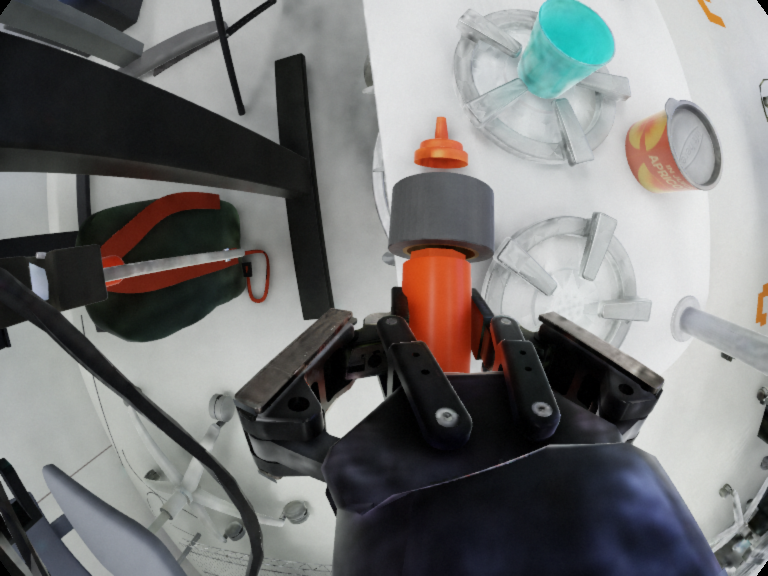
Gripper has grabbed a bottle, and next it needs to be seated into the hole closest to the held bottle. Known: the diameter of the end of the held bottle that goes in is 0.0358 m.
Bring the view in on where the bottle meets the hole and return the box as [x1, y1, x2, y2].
[360, 210, 520, 370]
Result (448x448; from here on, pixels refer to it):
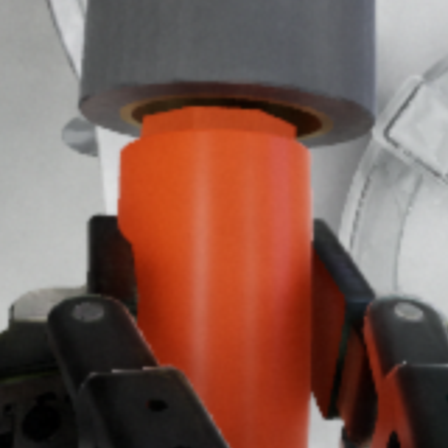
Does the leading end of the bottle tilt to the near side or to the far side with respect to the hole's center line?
Far side
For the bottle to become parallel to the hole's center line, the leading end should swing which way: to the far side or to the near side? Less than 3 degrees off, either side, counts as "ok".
Near side
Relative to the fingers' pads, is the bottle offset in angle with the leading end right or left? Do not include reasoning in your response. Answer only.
Right
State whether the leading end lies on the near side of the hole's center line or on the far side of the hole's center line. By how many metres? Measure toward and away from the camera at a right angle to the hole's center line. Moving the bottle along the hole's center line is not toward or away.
Can't tell exactly from this view: probably between 0.013 m to the near side and 0.002 m to the near side. I'd look again from closer, or from another side.
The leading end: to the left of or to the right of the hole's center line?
Left
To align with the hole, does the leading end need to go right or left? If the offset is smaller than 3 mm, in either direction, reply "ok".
ok
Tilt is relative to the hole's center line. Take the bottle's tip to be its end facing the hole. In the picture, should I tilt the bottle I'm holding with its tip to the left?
No
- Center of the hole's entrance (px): (226, 121)
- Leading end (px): (215, 130)
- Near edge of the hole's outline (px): (228, 97)
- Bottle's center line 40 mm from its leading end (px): (208, 347)
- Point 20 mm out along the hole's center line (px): (221, 223)
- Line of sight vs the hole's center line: 77.1 degrees
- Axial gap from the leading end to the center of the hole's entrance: 0.003 m
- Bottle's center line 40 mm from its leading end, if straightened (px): (202, 347)
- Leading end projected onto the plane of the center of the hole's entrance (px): (216, 111)
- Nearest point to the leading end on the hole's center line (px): (225, 138)
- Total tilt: 4.3 degrees
